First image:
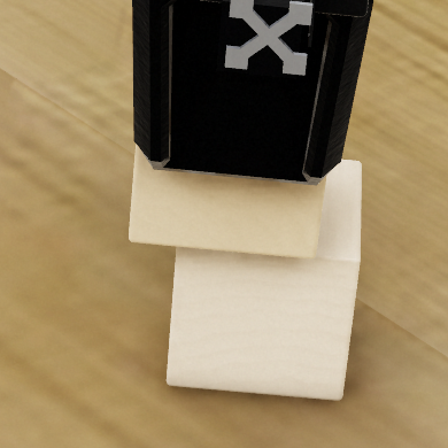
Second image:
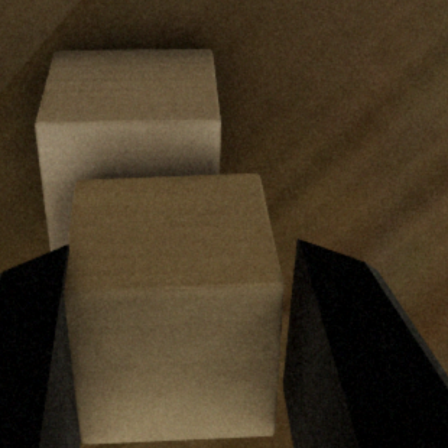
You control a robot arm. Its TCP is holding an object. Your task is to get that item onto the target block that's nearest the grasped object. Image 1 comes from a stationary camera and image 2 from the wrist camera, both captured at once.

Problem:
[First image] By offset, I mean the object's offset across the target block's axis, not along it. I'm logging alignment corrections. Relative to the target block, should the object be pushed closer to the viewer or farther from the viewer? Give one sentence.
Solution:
It should be pushed farther from the viewer.
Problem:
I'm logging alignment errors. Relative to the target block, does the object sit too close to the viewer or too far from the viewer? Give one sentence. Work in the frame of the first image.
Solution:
It sits too close to the viewer.
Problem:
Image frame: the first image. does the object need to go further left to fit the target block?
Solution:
no
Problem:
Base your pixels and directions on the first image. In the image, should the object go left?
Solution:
No
